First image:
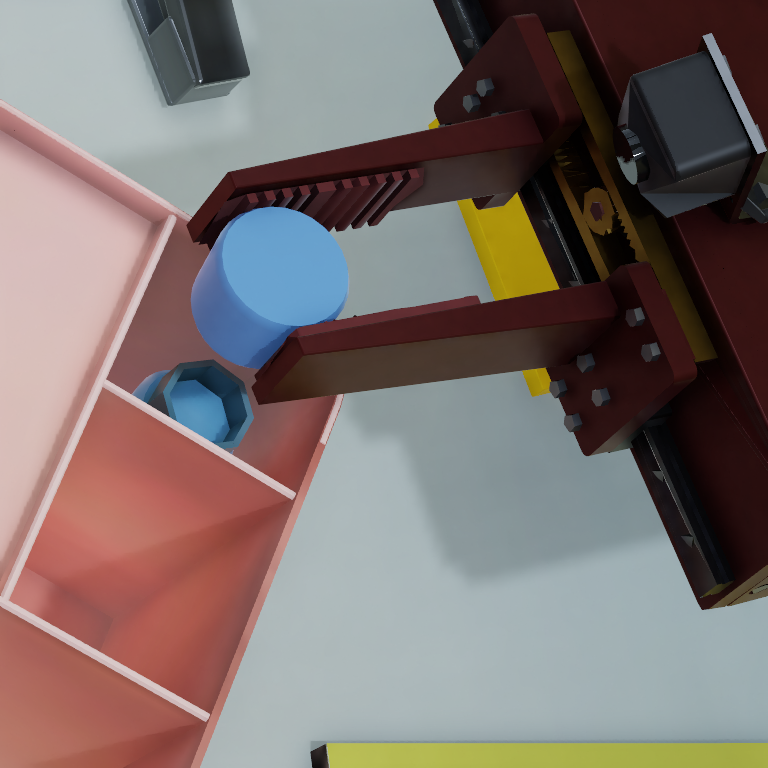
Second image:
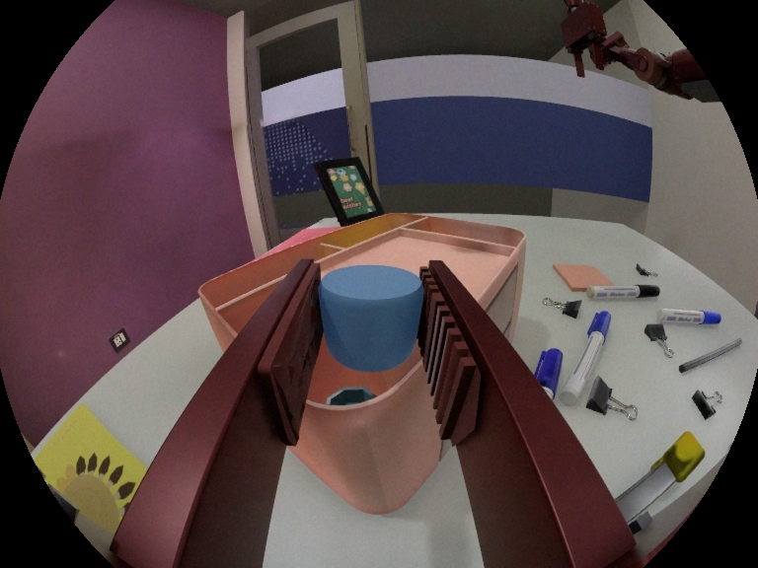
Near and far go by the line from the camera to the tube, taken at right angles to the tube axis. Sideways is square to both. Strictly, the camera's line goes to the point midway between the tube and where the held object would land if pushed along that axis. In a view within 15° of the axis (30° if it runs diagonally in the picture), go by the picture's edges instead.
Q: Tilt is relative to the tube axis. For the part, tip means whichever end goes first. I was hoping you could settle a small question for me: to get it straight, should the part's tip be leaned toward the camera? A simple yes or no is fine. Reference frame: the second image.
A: No
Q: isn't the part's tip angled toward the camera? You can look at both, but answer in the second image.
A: yes
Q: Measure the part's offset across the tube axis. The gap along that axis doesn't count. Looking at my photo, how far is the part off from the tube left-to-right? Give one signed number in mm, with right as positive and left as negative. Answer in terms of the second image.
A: +9.7 mm
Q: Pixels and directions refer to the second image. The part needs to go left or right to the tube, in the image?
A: Left
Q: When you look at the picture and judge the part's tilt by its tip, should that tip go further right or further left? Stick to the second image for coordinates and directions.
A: The tip should go further right.
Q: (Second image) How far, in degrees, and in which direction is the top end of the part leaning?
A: 7° to the right
